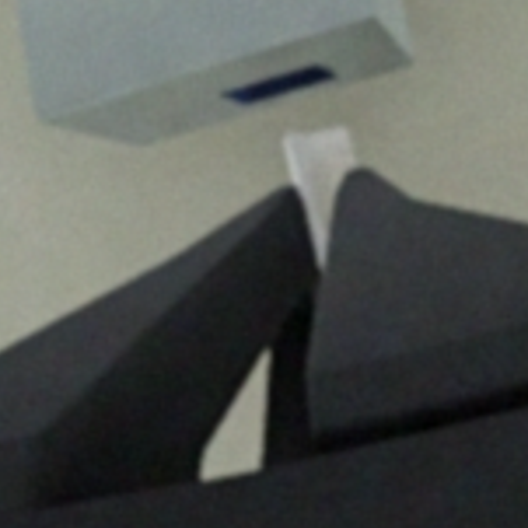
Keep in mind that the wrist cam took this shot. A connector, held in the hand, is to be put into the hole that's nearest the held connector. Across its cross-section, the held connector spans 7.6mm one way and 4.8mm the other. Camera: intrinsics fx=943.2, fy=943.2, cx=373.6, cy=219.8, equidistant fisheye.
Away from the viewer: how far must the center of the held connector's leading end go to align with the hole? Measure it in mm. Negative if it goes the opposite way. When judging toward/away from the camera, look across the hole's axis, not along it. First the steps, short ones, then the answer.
Leading end at (314, 130), hole at (280, 85)
Gap along the axis ≈ 7.1 mm
Pushed straight in, it lands at (301, 77)
Its miss has a component of 2.9 px toward the viewer
Scale that way ≈ 1.85 px/mm
Offset = 2.9 / 1.85 = 1.6 mm
Answer: 1.6

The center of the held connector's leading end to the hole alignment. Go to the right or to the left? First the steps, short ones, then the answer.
Leading end at (314, 130), hole at (280, 85)
Gap along the axis ≈ 7.1 mm
Pushed straight in, it lands at (301, 77)
Its miss has a component of 21.8 px to the right
Scale that way ≈ 7.78 px/mm
Offset = 21.8 / 7.78 = 2.8 mm
Answer: Left

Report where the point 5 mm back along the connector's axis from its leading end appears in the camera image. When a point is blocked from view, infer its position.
(323, 168)

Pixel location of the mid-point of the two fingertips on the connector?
(336, 222)

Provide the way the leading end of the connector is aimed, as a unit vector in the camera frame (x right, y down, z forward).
[-0.24, -0.97, 0.07]

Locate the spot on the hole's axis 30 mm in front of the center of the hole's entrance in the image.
(335, 312)

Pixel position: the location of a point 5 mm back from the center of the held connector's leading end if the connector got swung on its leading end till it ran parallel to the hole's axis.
(323, 168)
